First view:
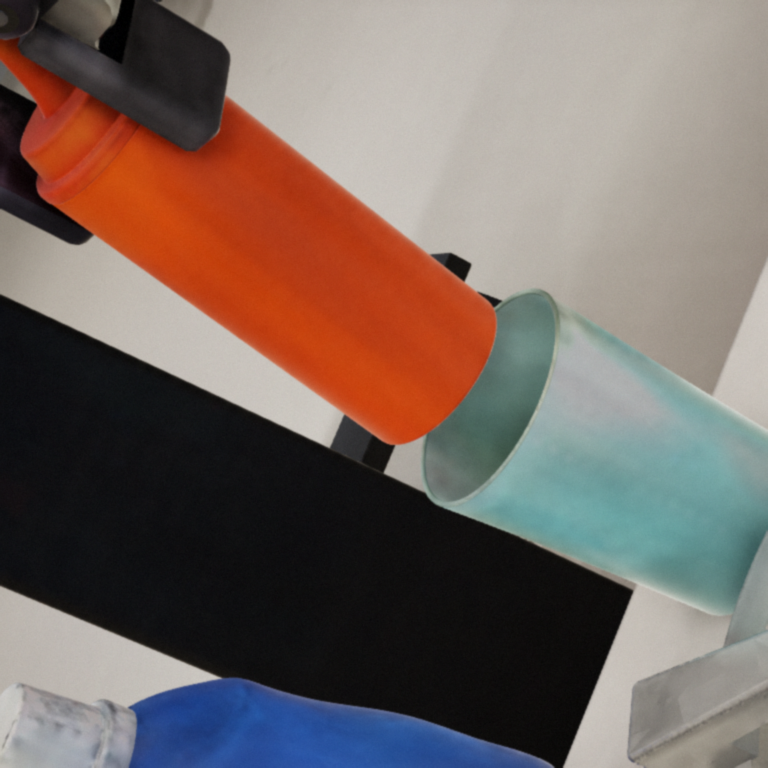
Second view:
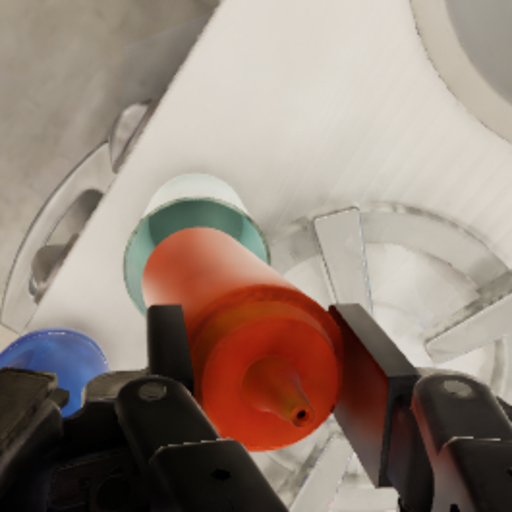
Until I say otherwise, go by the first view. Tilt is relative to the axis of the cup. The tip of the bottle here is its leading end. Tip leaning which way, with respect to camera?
Away from the camera.
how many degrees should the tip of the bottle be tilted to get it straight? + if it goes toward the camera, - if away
+3°
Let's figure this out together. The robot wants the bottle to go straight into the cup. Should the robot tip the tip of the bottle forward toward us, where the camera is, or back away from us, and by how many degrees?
Forward toward us, 3 degrees.
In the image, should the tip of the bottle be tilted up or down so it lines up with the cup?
up
